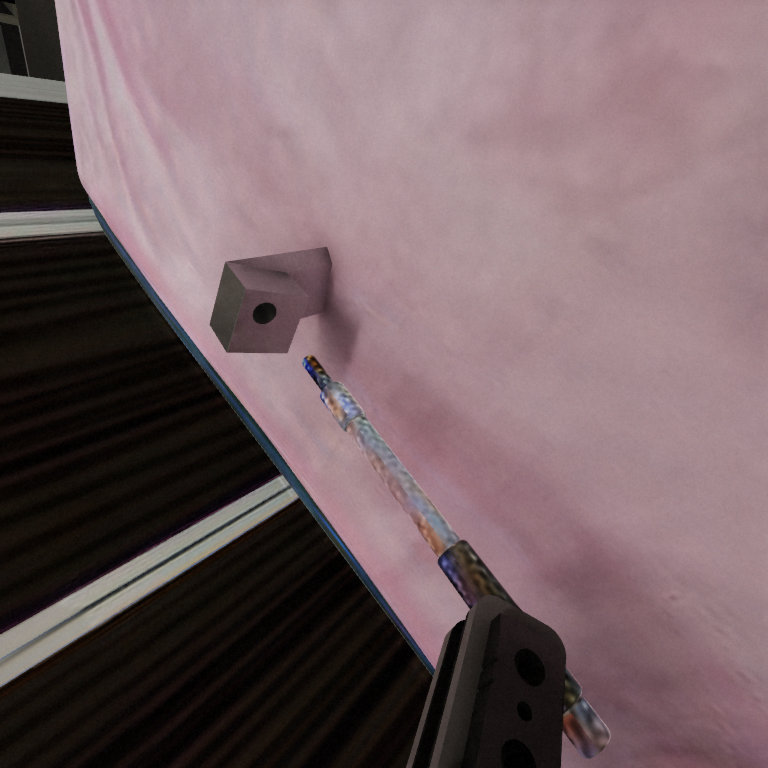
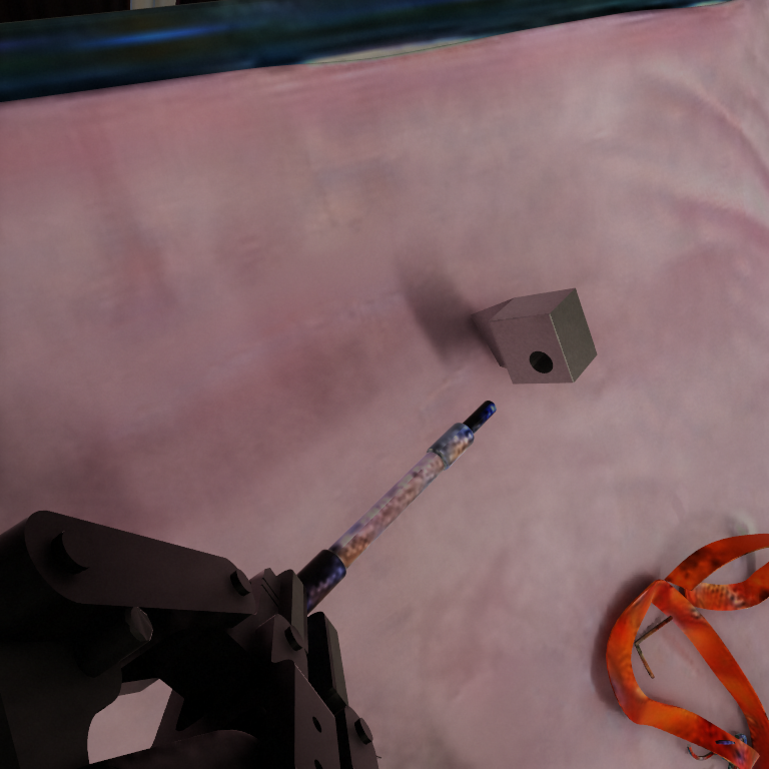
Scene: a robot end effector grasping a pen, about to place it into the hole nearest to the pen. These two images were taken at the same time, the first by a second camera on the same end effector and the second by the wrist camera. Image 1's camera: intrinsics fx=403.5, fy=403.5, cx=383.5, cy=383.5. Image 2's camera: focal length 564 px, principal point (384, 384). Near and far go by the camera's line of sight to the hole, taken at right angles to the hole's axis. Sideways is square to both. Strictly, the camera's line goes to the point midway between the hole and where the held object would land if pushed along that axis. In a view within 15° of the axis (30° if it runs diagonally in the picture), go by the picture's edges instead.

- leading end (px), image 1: (307, 359)
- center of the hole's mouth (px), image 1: (264, 313)
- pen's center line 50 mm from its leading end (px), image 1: (374, 449)
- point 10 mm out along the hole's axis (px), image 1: (274, 325)
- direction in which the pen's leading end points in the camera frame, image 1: [-0.56, -0.64, 0.53]
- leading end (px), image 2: (491, 405)
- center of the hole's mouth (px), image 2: (540, 362)
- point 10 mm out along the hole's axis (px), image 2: (529, 374)
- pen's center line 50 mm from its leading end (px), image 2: (414, 481)
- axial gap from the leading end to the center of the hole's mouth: 34.3 mm
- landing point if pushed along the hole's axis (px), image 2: (532, 361)
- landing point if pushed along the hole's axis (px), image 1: (272, 315)

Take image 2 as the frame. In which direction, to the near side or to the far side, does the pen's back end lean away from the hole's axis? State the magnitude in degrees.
near side, 1 degree

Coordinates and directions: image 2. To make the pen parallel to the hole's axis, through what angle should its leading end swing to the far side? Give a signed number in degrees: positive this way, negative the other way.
-1

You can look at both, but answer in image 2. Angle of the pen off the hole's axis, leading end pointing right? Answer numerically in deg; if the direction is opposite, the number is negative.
1

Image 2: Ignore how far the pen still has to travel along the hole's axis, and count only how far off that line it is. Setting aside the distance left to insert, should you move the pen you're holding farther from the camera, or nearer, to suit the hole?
Nearer

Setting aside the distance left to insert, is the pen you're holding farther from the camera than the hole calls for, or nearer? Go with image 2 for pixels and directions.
Farther

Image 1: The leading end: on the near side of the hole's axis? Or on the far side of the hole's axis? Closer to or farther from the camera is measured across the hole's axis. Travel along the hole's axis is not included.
far side

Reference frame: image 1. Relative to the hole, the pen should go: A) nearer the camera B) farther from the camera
A
